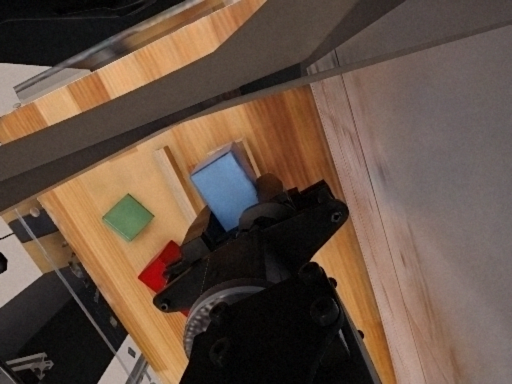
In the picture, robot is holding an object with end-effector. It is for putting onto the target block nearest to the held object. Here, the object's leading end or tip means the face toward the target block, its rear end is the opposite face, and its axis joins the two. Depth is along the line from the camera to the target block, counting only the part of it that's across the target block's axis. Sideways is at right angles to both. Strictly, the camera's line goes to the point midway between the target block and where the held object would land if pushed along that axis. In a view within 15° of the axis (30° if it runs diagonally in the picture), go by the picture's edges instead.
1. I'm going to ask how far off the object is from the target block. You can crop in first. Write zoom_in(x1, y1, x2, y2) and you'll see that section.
zoom_in(150, 80, 320, 250)
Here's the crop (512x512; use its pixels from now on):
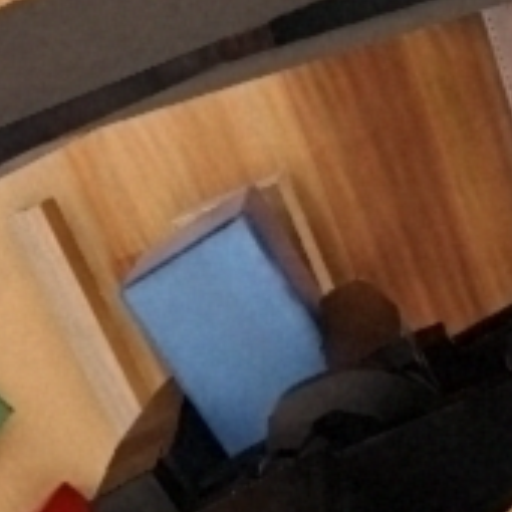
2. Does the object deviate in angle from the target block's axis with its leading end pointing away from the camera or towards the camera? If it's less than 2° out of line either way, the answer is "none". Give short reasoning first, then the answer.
Leading end at (269, 329)
20 mm back along its center line: (262, 358)
If it were straight, that would be at (255, 363)
The difference has a component of 7.1 px towards the camera
At about 4.5 px/mm, that's 7.1 / 4.5 = 1.6 mm
Its rear end leans asin(1.6 / 20) = 5° that way, so its leading end points away from the camera
So: away
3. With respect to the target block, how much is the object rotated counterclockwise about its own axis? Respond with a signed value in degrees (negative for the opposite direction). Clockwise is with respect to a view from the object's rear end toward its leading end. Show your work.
Across its leading end, its midline runs from (214, 361) to (326, 297)
Matched to the target block, that would run from (209, 353) to (330, 305)
So it's rolled about 9° counterclockwise
So: 9
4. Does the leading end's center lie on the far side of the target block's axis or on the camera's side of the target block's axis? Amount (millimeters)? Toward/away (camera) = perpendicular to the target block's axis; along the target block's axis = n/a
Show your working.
Leading end at (269, 329), target block at (271, 313)
Gap along the axis ≈ 18.6 mm
Pushed straight on, it lands at (280, 303)
Its miss has a component of 12.4 px towards the camera
Scale that way ≈ 3.81 px/mm
Offset = 12.4 / 3.81 = 3.3 mm
So: camera's side, 3.3 mm
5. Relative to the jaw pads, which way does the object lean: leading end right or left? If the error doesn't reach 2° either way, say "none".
none
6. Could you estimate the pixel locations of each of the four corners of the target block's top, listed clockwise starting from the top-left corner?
(167, 222), (276, 178), (370, 399), (267, 434)
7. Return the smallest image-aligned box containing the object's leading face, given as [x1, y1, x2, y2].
[140, 181, 392, 464]
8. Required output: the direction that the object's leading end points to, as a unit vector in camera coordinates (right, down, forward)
[0.01, -0.30, 0.95]
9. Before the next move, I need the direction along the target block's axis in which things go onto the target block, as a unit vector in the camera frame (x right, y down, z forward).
[0.09, -0.35, 0.93]
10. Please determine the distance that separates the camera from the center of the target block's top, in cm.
21.2 cm
